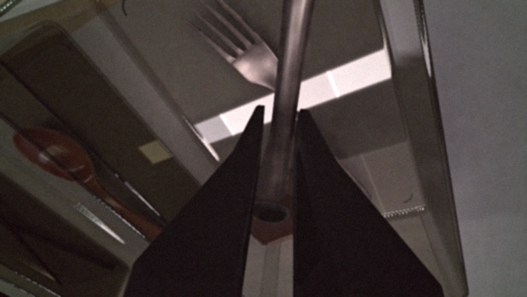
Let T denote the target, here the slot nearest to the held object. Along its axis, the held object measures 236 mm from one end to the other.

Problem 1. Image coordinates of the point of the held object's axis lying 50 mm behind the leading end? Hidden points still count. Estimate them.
[276, 140]
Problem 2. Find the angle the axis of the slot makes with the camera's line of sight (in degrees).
9°
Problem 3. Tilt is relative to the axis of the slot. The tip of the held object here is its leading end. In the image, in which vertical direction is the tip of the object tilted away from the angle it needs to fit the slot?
Down
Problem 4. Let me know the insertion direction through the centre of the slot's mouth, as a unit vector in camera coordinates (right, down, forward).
[0.14, 0.31, 0.94]
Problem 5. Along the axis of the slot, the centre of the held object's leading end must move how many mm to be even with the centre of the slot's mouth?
Hard to tell from nearly end-on: roughly 0 to 13 mm. A look from the side would settle it.
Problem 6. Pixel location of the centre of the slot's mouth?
[268, 212]
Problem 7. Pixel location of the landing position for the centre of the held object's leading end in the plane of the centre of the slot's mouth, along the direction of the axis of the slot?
[269, 201]
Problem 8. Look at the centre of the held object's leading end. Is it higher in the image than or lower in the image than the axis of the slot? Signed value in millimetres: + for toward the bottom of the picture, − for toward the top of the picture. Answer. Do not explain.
-6.4
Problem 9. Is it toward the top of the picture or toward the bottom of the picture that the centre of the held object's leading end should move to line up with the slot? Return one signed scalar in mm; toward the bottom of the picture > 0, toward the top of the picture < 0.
6.4
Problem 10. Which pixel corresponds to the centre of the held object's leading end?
[268, 199]
